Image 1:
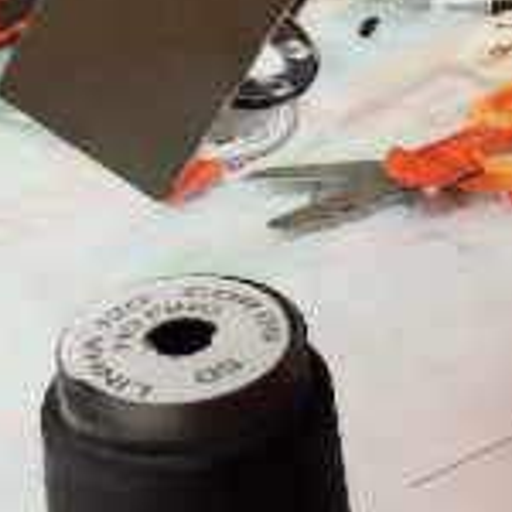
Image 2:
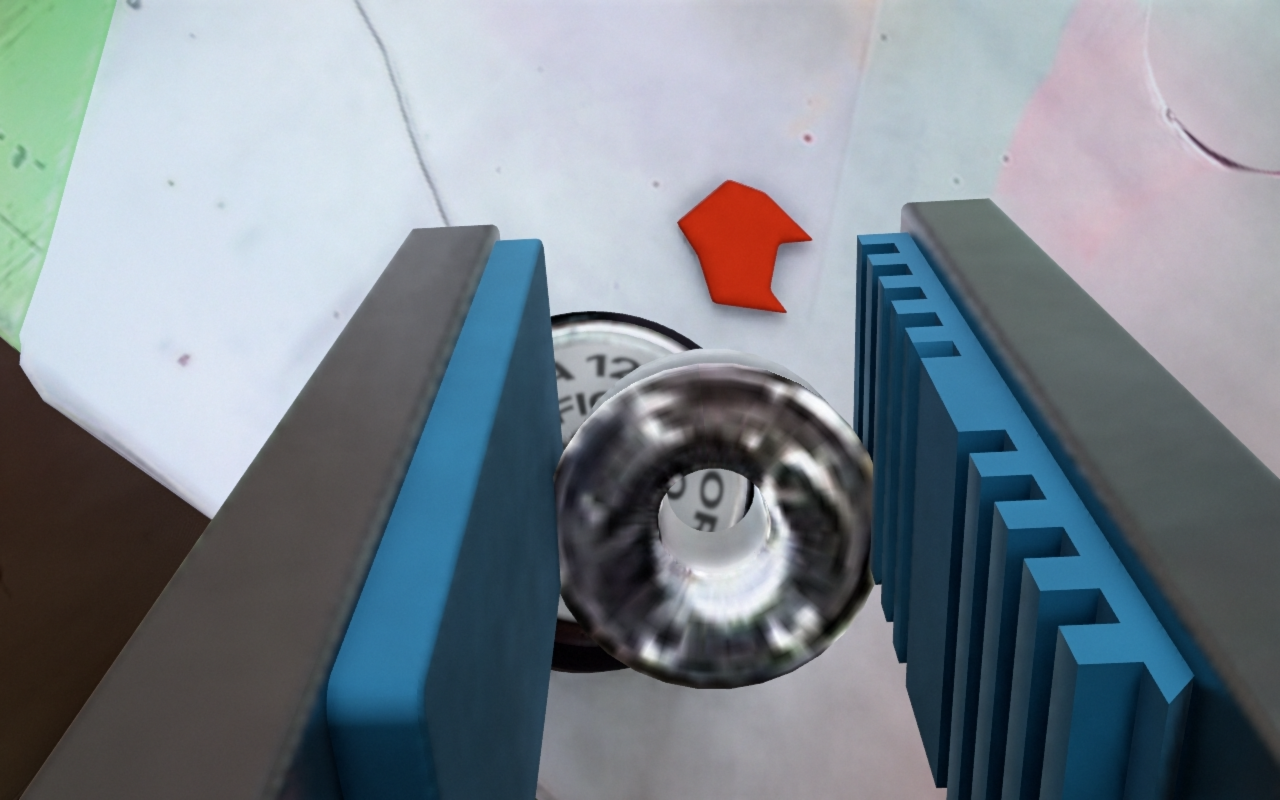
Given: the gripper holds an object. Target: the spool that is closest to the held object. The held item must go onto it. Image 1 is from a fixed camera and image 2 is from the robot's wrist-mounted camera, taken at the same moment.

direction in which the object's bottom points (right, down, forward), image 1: [-0.26, 0.78, 0.57]
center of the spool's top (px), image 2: (596, 479)
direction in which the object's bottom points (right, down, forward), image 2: [0.03, -0.20, 0.98]
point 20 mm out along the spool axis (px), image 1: (169, 198)
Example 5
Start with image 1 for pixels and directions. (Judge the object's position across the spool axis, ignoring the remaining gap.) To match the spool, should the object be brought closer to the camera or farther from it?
Closer
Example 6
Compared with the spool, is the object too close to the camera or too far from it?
Too far
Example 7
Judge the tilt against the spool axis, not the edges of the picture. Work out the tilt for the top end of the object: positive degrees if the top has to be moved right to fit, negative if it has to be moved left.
-15°
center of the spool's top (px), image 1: (182, 338)
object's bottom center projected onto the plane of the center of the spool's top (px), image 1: (228, 313)
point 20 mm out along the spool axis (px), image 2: (605, 459)
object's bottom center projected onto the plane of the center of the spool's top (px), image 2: (671, 512)
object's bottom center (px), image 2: (710, 490)
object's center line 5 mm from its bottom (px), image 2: (712, 510)
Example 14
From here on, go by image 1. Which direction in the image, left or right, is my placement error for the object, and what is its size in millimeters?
Right, 6 mm
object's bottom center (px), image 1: (213, 105)
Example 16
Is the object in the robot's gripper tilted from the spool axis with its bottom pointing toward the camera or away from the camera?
away
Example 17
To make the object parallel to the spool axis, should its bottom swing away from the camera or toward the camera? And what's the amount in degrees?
toward, 15°
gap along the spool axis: 30 mm
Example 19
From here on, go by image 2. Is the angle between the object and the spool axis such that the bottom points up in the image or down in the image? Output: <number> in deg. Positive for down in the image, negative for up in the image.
-20
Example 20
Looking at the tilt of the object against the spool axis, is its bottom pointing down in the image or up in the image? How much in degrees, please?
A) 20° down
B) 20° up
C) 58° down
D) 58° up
B
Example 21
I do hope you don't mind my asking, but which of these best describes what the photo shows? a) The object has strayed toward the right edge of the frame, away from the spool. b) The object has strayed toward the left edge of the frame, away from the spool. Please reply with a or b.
a
